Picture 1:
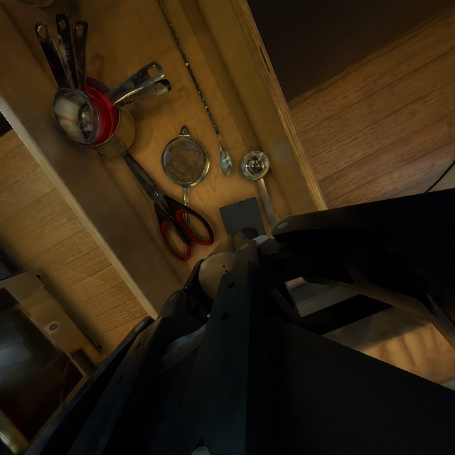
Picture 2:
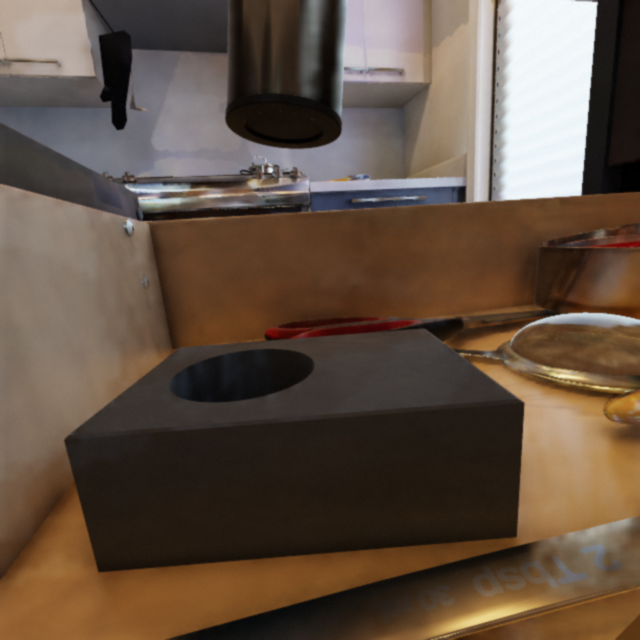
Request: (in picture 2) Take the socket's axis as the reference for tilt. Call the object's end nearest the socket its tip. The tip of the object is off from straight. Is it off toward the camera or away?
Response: toward
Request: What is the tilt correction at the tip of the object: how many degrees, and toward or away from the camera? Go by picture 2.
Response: 2.7° away from the camera
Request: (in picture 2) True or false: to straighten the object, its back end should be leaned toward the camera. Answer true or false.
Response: true
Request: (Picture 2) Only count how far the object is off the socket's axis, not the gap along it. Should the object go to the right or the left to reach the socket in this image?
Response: The left
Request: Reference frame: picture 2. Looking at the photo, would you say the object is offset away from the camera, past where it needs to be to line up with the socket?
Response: Yes
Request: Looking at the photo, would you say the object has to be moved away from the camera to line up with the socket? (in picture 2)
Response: No
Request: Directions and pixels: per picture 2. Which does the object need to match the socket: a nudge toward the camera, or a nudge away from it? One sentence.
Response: It needs a nudge toward the camera.
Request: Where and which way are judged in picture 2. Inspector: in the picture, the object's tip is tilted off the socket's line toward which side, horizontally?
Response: Left
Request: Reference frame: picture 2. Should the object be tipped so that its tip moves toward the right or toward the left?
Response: Its tip should move toward the right.
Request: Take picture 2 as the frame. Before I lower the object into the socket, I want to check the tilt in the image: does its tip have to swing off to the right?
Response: Yes
